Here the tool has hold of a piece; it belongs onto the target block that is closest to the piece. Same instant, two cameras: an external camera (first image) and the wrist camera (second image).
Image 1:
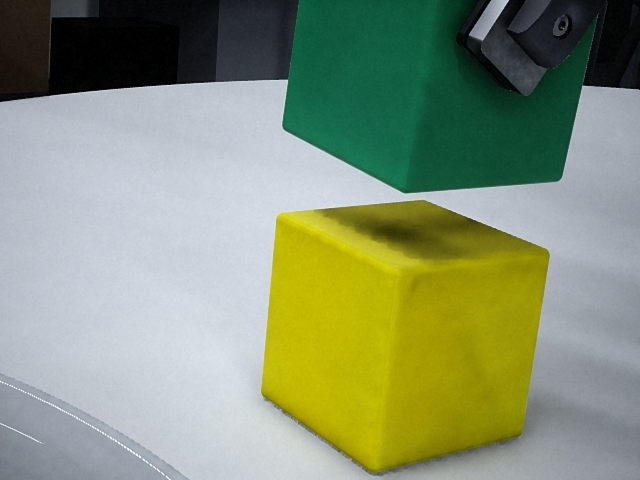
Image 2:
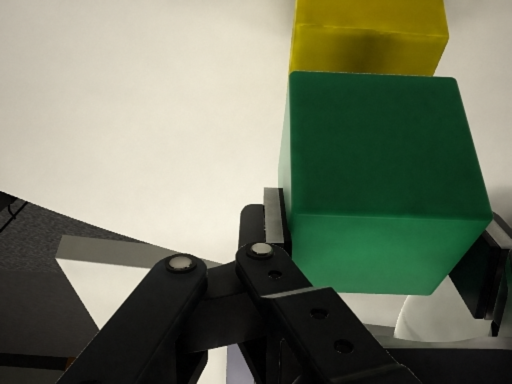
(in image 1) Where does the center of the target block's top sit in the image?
(411, 229)
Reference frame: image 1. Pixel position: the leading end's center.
(419, 156)
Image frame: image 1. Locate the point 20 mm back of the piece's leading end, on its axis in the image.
(433, 76)
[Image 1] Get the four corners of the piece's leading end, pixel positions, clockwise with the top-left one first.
(278, 130), (431, 125), (564, 184), (403, 196)
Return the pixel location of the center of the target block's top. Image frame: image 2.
(357, 86)
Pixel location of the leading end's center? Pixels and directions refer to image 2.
(357, 126)
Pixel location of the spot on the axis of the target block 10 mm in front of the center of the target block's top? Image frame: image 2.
(358, 107)
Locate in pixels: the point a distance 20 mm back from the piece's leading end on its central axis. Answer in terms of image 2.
(362, 175)
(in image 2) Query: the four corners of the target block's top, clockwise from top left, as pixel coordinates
(295, 23), (451, 37), (408, 137), (283, 125)
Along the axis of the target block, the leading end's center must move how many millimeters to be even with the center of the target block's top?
18.3 mm
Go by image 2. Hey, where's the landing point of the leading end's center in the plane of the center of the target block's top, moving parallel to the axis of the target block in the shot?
(356, 86)
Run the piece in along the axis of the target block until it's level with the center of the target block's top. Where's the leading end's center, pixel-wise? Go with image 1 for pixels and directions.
(410, 229)
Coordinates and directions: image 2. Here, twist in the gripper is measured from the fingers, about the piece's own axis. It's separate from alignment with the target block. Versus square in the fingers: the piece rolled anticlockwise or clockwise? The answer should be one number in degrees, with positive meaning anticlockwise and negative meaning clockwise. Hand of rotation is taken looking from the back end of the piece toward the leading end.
-1
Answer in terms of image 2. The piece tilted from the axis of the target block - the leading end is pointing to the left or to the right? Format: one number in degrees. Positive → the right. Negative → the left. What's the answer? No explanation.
-4
